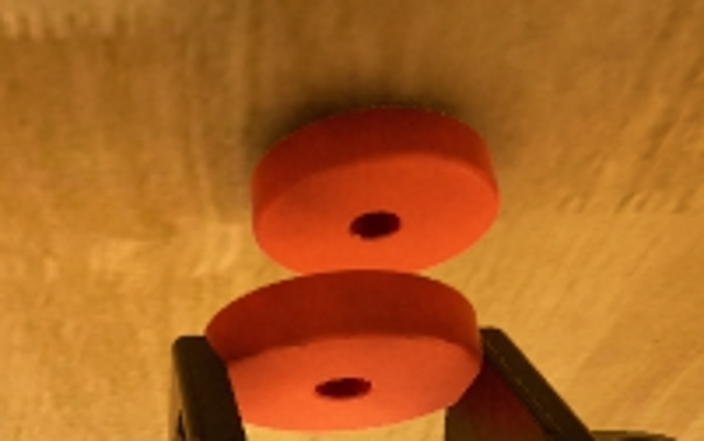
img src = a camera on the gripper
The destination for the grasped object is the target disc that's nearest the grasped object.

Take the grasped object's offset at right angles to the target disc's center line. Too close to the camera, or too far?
Too close.
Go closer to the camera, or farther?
Farther.
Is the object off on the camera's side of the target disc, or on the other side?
the camera's side
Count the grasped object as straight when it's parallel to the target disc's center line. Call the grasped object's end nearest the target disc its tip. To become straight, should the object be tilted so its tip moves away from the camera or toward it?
It should be tilted so its tip moves away from the camera.
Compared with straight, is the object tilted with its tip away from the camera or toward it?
It's tilted with its tip toward the camera.
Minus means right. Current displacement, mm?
7 mm
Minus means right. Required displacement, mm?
-7 mm
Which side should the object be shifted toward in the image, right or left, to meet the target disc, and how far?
Right, 7 mm
